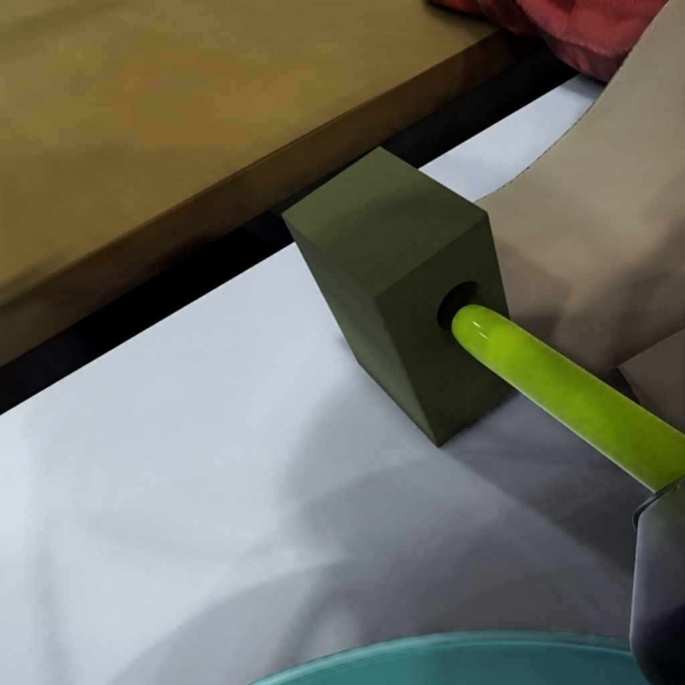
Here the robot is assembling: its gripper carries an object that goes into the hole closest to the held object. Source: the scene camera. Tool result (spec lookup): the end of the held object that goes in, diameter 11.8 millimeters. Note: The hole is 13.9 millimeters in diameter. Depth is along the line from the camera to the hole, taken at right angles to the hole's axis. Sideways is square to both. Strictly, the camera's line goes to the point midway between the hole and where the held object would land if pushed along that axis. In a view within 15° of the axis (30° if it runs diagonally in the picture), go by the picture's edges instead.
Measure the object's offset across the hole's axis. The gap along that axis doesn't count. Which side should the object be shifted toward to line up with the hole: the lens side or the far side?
the lens side
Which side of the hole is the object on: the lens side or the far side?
the far side
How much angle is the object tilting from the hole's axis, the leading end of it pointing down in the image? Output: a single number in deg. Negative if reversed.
3
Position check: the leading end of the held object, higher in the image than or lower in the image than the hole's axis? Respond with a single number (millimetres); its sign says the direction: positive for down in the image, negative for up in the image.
1.9
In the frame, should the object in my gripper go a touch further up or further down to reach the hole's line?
up
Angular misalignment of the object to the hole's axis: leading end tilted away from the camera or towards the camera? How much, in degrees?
Towards, 2°
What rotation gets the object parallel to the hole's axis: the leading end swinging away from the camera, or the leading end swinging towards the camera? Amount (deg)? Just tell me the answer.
Away, 2°
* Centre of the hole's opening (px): (460, 306)
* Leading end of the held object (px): (462, 318)
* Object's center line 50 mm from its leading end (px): (638, 440)
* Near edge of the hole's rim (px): (446, 295)
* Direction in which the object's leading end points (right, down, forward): [-0.56, -0.50, 0.66]
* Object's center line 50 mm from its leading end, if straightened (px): (625, 450)
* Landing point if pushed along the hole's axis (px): (459, 315)
